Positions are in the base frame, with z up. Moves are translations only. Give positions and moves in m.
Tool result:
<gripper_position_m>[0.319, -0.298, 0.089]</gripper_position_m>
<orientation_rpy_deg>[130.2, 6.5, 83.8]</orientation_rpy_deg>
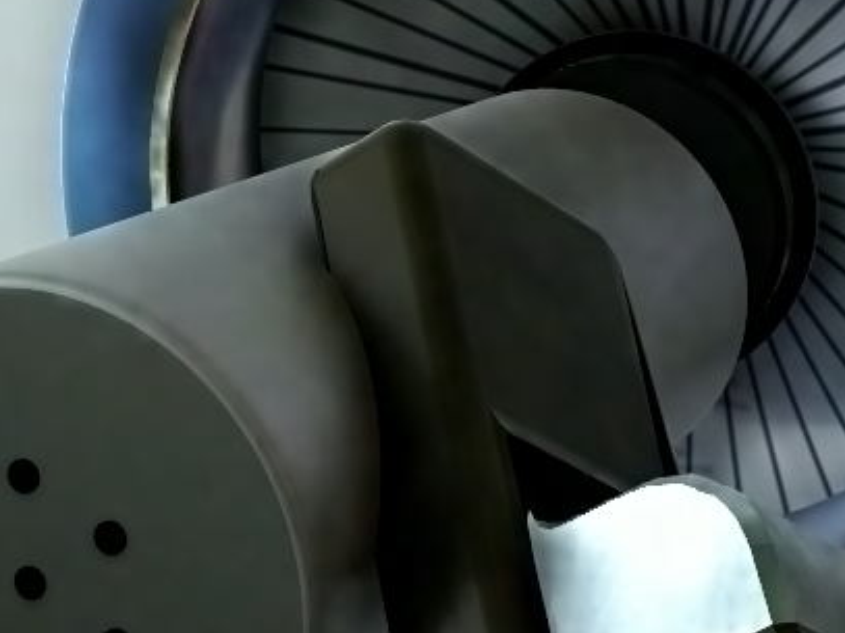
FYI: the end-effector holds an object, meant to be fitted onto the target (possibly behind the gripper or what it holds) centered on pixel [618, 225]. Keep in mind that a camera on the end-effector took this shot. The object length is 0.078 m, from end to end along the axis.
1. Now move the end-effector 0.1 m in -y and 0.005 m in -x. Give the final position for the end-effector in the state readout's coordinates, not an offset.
[0.314, -0.398, 0.089]
